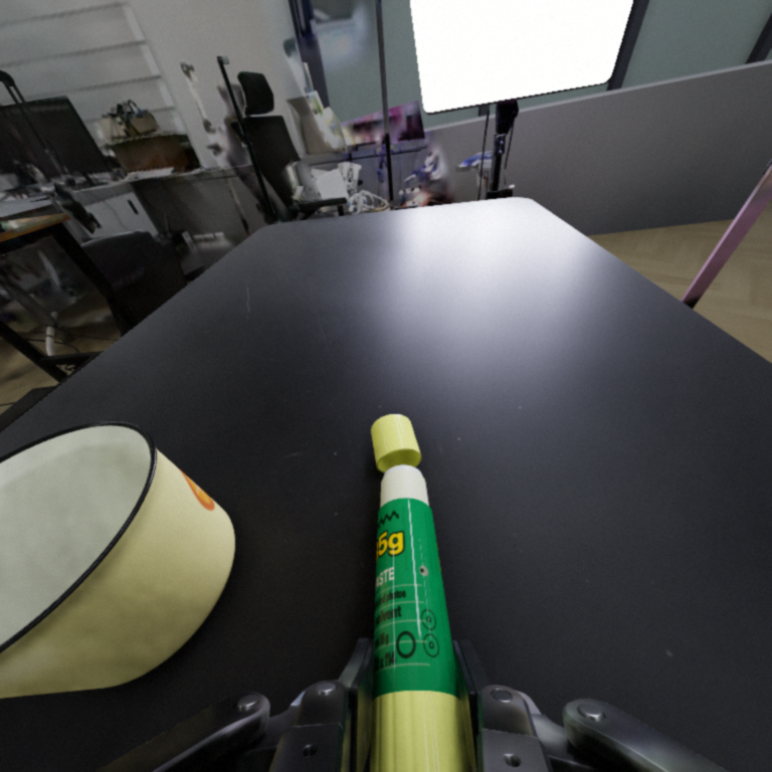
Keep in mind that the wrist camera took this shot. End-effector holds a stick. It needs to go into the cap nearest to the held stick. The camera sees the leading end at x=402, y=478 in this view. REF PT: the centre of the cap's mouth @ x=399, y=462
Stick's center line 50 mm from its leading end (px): x=407, y=563
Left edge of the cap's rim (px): x=378, y=467
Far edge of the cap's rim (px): x=401, y=472
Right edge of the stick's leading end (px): x=422, y=475
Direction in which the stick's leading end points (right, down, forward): [0.00, -0.52, 0.86]
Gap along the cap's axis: 12.7 mm
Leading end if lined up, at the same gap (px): x=403, y=479
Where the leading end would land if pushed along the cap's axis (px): x=398, y=460

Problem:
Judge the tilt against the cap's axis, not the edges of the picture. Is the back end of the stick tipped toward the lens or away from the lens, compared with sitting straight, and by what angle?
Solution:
Toward the lens, 14°

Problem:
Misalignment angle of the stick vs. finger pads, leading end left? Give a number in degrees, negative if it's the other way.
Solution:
2

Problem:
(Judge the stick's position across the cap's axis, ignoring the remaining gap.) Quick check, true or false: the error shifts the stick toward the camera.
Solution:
True

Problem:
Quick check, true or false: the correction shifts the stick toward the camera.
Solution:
False

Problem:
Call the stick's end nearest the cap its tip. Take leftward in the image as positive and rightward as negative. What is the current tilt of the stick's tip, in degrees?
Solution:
-8°

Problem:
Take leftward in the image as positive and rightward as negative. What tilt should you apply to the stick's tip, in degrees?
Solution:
8°
